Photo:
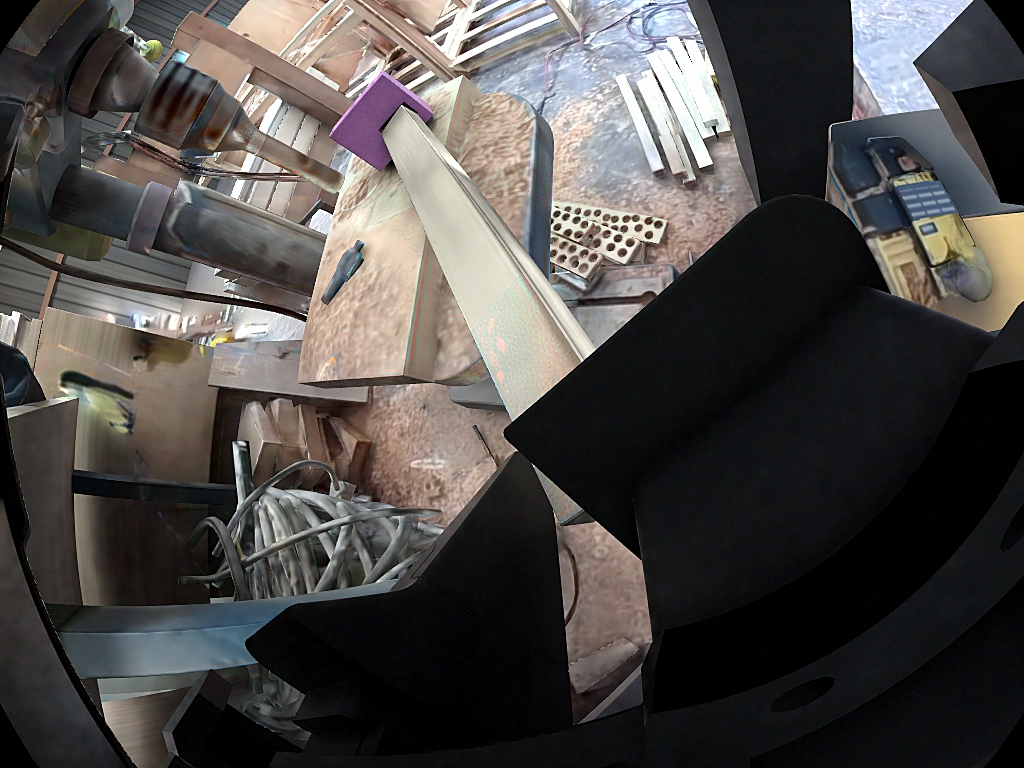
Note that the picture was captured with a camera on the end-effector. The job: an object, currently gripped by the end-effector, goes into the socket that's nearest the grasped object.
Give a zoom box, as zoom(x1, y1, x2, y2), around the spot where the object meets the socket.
zoom(350, 70, 450, 170)
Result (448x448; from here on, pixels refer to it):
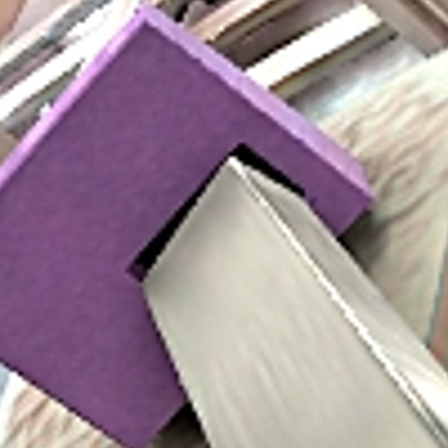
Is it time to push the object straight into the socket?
Not yet. Swing the object's rear end 6.8° left, pivoting on its leading end. Turn it 6.9° clockwise, as seen from its rear end. Then push it straight in.
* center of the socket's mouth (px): (220, 235)
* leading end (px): (218, 240)
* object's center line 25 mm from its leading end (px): (241, 277)
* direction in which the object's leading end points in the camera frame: [-0.37, -0.74, 0.56]
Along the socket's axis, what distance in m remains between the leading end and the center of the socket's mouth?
Can't tell exactly when looking along the axis: probably 0.000 to 0.024 m. A look from the side would help.
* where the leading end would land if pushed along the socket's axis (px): (218, 236)
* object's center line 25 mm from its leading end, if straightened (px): (223, 278)
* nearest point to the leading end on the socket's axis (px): (221, 239)
